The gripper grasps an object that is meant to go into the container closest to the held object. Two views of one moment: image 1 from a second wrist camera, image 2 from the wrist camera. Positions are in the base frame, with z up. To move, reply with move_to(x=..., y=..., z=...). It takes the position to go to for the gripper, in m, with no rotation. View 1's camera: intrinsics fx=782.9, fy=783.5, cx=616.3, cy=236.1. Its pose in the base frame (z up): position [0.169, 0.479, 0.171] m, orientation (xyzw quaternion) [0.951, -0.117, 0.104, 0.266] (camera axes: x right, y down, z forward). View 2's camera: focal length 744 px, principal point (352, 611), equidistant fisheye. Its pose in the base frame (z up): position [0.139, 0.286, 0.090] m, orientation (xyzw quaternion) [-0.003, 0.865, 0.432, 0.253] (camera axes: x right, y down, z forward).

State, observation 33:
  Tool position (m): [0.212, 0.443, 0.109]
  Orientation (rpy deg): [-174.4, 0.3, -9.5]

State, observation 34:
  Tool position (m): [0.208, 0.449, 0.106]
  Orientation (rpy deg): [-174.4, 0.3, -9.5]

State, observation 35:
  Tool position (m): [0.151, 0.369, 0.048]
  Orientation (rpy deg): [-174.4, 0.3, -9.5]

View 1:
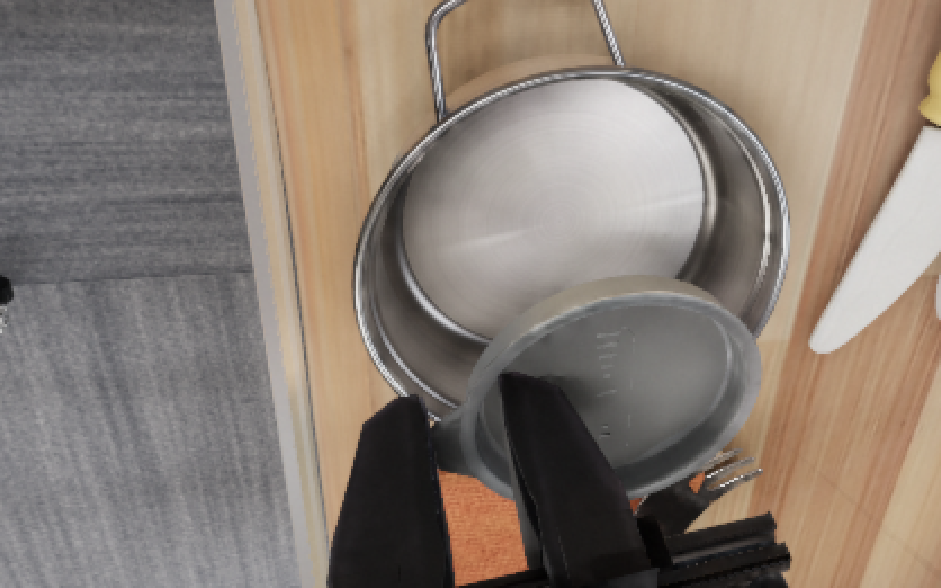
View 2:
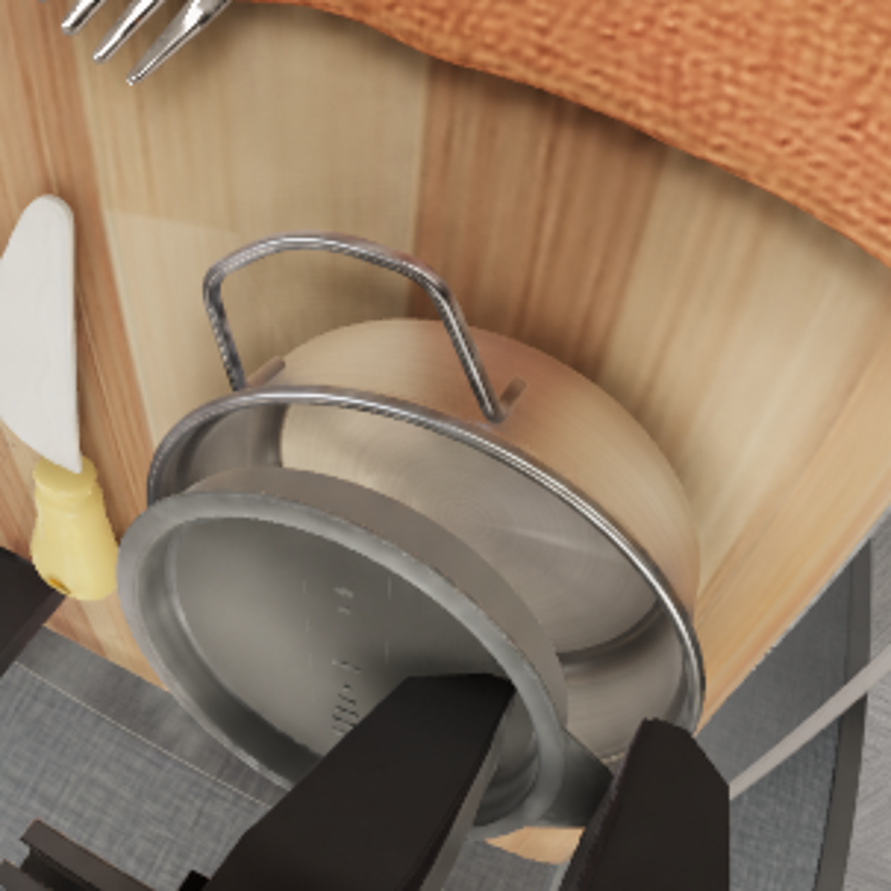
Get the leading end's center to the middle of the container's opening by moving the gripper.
move_to(x=0.153, y=0.385, z=0.034)
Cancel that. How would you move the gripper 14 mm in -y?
move_to(x=0.151, y=0.355, z=0.048)
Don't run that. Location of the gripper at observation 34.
[0.208, 0.449, 0.106]
